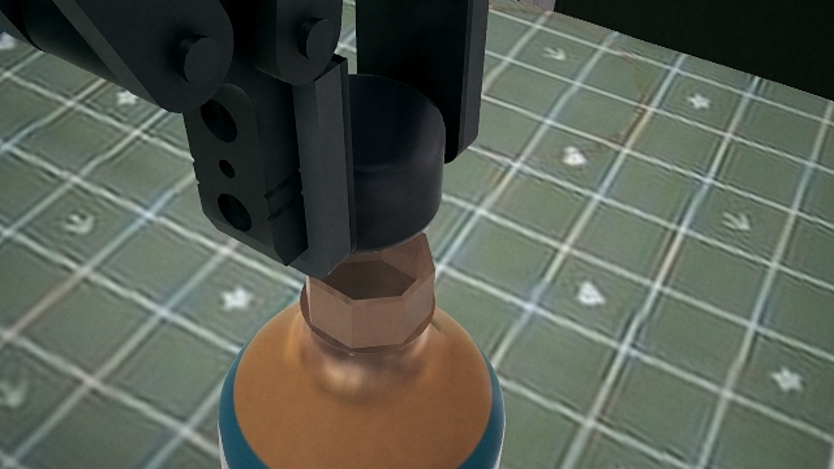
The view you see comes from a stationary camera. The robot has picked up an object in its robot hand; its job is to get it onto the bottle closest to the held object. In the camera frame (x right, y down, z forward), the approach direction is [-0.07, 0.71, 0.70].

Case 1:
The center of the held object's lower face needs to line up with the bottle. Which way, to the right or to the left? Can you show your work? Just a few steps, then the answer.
Lower end at x=356, y=201, bottle at x=369, y=257
Gap along the axis ≈ 12.4 mm
Pushed straight on, it lands at x=354, y=250
Its miss has a component of 14.5 px to the left
Scale that way ≈ 5.44 px/mm
Offset = 14.5 / 5.44 = 2.7 mm
So: Right

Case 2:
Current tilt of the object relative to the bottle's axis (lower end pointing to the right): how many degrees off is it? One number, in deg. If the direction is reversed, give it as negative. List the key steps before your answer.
Lower end at x=356, y=201
10 mm back along its center line: x=354, y=155
If it were straight, that would be at x=357, y=157
The difference has a component of 3.0 px to the left
At about 6.0 px/mm, that's 3.0 / 6.0 = 0.5 mm
Its top leans asin(0.5 / 10) = 3° that way, so its lower end points to the right
So: 3

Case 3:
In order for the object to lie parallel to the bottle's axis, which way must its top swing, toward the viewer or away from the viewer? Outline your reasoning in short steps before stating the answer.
If it were straight, the object would be seen about 47° from end-on
It's seen about 50° from end-on
Its top leans 50 - 47 = 3° away from the viewer, so its lower end points toward the viewer
So: Toward

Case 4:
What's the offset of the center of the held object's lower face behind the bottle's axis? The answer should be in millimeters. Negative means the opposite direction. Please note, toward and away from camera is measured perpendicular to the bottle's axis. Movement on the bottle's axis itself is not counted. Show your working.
Lower end at x=356, y=201, bottle at x=369, y=257
Gap along the axis ≈ 12.4 mm
Pushed straight on, it lands at x=354, y=250
Its miss has a component of 5.9 px away from the viewer
Scale that way ≈ 3.91 px/mm
Offset = 5.9 / 3.91 = 1.5 mm
So: 1.5
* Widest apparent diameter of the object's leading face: 169 px
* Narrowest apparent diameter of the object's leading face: 107 px
